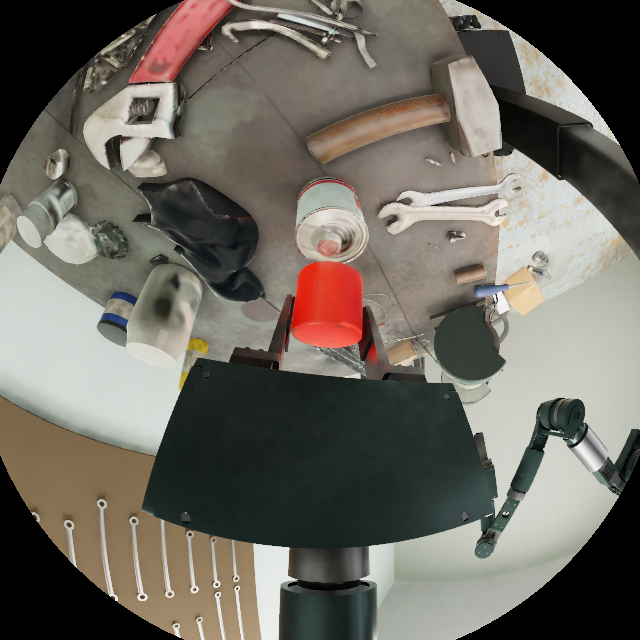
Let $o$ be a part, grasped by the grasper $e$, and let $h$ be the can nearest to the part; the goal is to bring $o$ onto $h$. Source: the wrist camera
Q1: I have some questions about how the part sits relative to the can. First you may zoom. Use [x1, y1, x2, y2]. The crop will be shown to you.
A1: [260, 200, 400, 340]
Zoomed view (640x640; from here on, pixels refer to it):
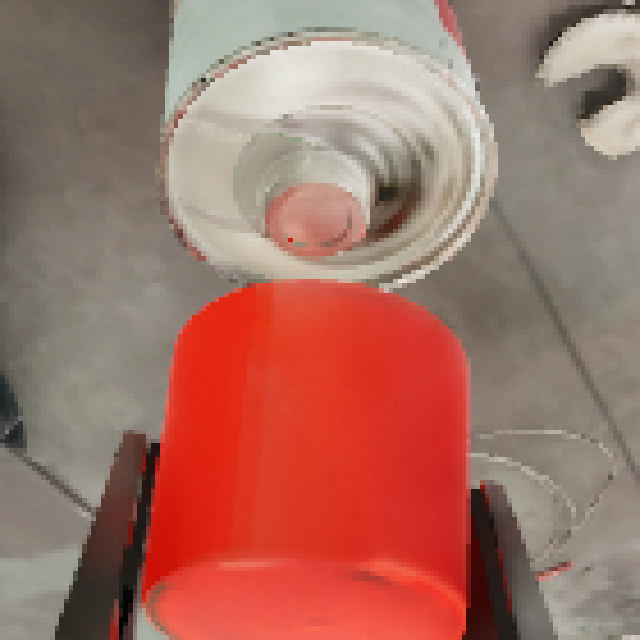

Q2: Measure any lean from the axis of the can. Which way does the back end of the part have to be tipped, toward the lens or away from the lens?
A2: Toward the lens
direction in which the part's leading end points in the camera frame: [0.08, -0.90, 0.43]

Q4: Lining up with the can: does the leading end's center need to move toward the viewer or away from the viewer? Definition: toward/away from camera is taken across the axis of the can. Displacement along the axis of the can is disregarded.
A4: toward

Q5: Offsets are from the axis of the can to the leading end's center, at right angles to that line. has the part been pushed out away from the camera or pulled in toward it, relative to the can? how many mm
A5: pushed out away from the camera, 12 mm
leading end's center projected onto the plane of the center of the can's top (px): (313, 266)
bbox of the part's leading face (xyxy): [174, 279, 467, 448]

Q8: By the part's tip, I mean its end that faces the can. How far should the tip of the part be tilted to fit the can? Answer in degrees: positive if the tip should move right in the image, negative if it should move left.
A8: -6°

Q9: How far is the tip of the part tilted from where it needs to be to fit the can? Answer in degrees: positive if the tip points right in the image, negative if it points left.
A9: +6°
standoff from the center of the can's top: 3.1 cm
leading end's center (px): (320, 373)
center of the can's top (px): (315, 221)
